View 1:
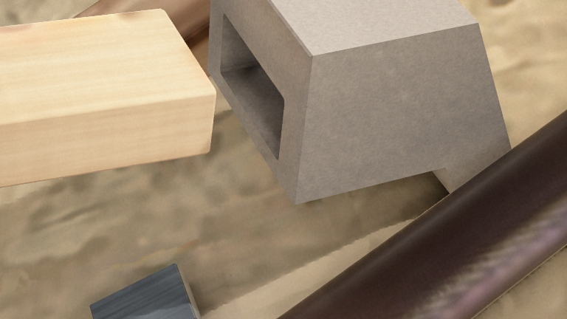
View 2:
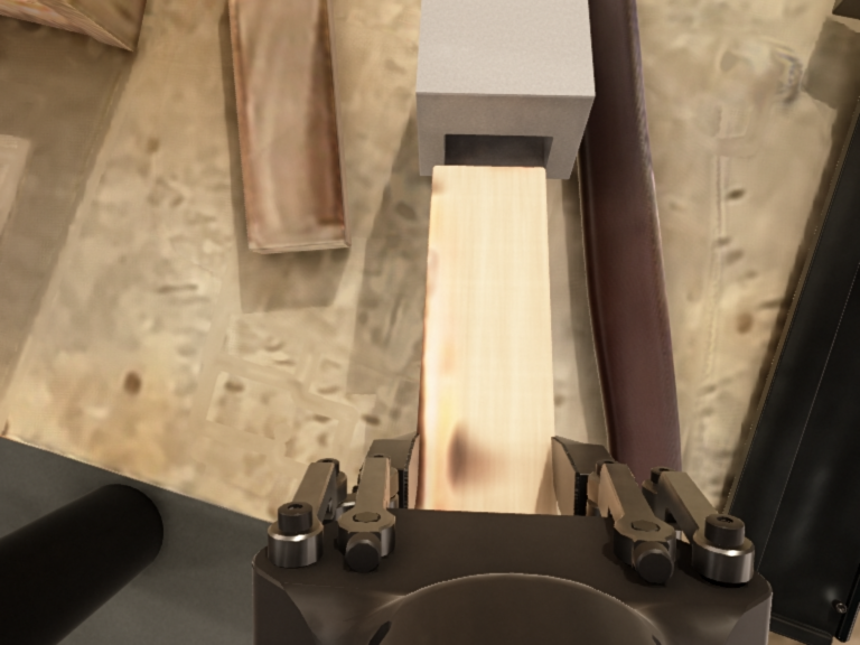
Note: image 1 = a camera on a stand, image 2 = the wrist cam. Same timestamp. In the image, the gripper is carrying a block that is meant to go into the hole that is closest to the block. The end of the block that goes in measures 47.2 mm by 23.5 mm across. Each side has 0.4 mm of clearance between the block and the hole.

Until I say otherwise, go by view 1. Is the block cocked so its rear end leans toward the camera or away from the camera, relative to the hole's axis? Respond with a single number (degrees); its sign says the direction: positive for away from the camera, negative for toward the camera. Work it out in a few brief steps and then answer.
Leading end at [186, 78]
50 mm back along its center line: [25, 100]
If it were straight, that would be at [26, 110]
The difference has a component of 0.9 px toward the camera
At about 0.59 px/mm, that's 0.9 / 0.59 = 1.5 mm
Its rear end leans asin(1.5 / 50) = 2° that way, so its leading end points away from the camera
Final answer: -2

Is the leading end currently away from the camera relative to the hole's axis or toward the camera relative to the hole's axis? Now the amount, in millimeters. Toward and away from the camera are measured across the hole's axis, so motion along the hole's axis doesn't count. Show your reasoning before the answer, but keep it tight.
View 1: leading end at [186, 78], hole at [250, 85]
View 2: leading end at [487, 183], hole at [496, 152]
Let g be the gap along the axis, d the offset away from view 1's camera, and s the offset downward in view 1
s ≈ -5.9 mm
In view 1 it looks 18.7 mm out along the axis: 0.94 g + 0.35 d = 18.7
In view 2 it looks -3.8 mm across the axis (right is positive): -0.82 d + 0.57 s = -3.8
Solving: g = 19.7 mm, d = 0.5 mm
Final answer: Away, 0.5 mm

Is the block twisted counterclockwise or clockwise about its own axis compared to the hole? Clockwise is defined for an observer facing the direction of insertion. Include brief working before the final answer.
Across its leading end, its midline runs from [183, 109] to [190, 46]
Matched to the hole, that would run from [183, 109] to [190, 47]
So it's rolled about 2° counterclockwise
Final answer: Counterclockwise

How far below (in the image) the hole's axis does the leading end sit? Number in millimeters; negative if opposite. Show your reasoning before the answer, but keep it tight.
Leading end at [186, 78], hole at [250, 85]
Gap along the axis ≈ 19.7 mm
Pushed straight in, it lands at [246, 67]
Its miss has a component of 18.7 px up in the image
Scale that way ≈ 3.2 px/mm
Offset = 18.7 / 3.2 = 5.8 mm
Final answer: -5.8

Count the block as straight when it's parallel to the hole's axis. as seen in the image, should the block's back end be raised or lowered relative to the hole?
it should be lowered.
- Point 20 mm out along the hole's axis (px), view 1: [190, 97]
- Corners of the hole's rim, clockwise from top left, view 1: [223, 11], [284, 99], [278, 162], [219, 72]
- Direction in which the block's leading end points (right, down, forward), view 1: [0.91, -0.16, 0.39]
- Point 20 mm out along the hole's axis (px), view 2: [496, 189]
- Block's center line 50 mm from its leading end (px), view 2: [486, 282]
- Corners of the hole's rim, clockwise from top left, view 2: [443, 133], [553, 136], [545, 170], [443, 167]
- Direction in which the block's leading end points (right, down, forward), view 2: [0.05, -0.89, 0.45]
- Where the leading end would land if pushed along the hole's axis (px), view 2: [488, 146]
